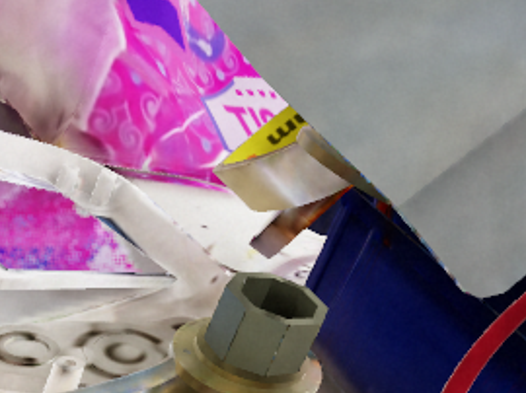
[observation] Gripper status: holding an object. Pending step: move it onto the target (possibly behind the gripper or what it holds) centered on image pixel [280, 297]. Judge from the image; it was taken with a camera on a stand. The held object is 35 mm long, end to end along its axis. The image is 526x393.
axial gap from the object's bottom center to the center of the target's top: 20.1 mm
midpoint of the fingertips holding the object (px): x=462, y=198
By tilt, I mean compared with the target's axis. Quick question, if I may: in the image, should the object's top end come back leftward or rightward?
It should come back 4° leftward.
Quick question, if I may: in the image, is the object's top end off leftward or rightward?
It is off 4° rightward.
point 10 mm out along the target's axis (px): x=309, y=234
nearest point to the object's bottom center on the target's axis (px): x=340, y=167
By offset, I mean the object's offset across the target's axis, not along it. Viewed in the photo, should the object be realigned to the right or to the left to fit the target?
Left
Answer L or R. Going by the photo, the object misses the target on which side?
R
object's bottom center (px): x=368, y=178
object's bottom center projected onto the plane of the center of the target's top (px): x=307, y=304
